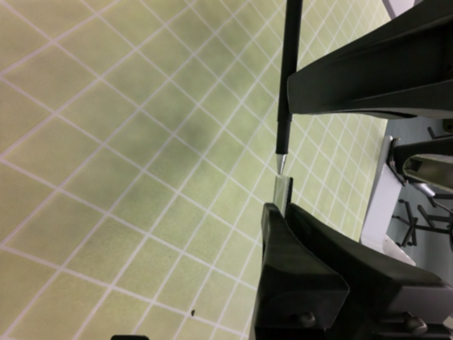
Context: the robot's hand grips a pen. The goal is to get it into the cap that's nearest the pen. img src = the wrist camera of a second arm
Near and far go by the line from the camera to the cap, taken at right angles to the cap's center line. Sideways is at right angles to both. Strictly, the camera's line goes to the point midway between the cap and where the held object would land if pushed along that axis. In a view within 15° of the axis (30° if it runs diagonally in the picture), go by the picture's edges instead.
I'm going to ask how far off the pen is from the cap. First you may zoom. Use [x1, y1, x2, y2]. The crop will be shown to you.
[220, 110, 320, 210]
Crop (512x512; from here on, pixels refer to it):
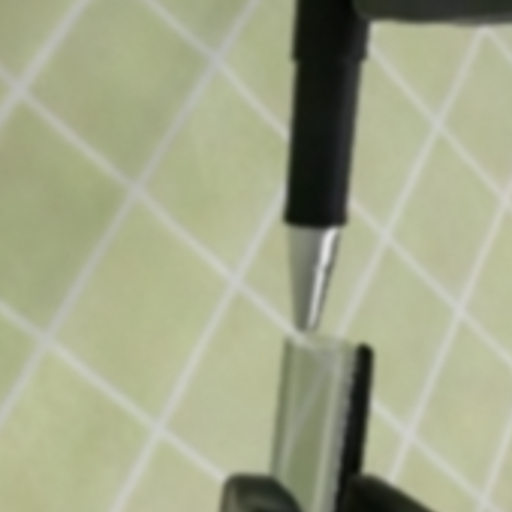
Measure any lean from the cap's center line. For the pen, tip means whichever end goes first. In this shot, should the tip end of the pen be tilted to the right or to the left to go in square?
It should be tilted to the left.
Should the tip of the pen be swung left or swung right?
It should be swung left.
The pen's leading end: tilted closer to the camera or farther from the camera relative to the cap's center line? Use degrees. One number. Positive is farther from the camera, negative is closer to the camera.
3.9
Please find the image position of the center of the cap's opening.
(319, 341)
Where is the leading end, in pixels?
(305, 330)
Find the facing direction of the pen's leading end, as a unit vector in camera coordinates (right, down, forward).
[0.01, 0.96, 0.27]
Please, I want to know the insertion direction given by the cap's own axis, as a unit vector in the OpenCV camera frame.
[-0.04, 0.97, 0.22]
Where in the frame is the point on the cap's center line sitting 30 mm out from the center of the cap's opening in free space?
(346, 126)
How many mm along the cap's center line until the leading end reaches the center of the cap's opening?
1.5 mm
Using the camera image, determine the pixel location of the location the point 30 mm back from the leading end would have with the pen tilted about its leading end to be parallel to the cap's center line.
(331, 114)
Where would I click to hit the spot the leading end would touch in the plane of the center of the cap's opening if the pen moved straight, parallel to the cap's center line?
(303, 340)
